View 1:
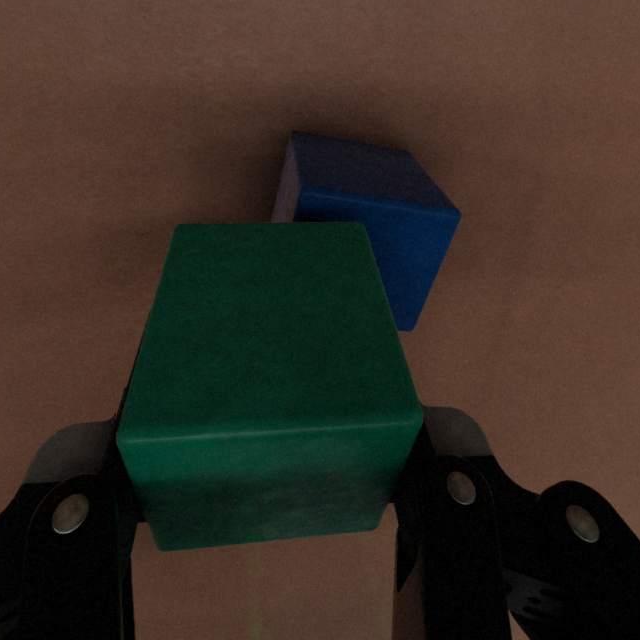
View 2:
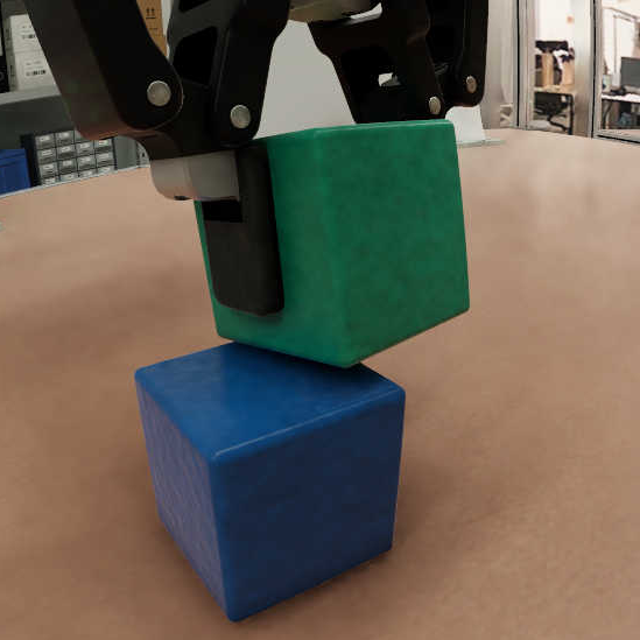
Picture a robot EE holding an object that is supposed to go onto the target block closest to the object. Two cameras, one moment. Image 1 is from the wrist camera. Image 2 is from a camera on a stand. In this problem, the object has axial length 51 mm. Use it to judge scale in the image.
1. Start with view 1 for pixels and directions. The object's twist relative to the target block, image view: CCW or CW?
CCW
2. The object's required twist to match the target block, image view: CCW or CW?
CW
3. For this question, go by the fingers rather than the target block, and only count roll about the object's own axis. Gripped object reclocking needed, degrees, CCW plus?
-3°
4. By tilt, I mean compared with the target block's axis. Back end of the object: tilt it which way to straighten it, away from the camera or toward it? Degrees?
Toward the camera, 9°
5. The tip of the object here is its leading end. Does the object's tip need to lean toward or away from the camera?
It needs to lean away from the camera.
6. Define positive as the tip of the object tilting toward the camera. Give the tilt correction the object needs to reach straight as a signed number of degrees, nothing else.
-9
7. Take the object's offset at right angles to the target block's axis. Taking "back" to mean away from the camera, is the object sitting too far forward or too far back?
too far forward
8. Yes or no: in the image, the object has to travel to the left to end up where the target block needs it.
No
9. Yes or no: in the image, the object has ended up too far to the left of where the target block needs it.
Yes
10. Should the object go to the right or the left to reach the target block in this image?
The right
